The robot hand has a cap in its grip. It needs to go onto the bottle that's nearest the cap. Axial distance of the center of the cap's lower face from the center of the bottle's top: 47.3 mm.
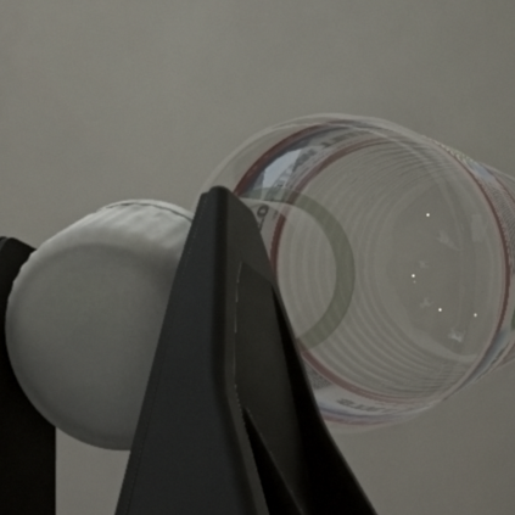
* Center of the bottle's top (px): (270, 271)
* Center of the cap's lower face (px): (147, 305)
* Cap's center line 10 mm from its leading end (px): (121, 329)
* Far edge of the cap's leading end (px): (49, 315)
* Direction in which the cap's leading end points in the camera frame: [0.32, -0.16, 0.93]
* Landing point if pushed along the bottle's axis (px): (282, 294)
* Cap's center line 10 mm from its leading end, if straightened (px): (106, 309)
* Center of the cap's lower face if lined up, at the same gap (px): (132, 275)

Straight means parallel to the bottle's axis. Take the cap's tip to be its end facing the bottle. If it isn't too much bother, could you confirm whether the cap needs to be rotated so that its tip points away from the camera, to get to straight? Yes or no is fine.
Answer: No

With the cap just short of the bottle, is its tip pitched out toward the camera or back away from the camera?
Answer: Back away from the camera

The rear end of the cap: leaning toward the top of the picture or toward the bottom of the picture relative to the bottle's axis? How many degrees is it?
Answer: 15° down

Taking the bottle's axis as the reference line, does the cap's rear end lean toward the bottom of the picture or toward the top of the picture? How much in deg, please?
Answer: 15° down

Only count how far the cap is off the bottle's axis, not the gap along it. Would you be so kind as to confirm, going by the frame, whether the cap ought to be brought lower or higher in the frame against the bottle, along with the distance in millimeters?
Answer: Higher, 4 mm

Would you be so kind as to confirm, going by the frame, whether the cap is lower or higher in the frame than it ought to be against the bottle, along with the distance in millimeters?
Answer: Lower, 4 mm

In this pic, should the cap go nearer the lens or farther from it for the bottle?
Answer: Farther

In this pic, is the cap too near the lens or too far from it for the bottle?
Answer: Too near
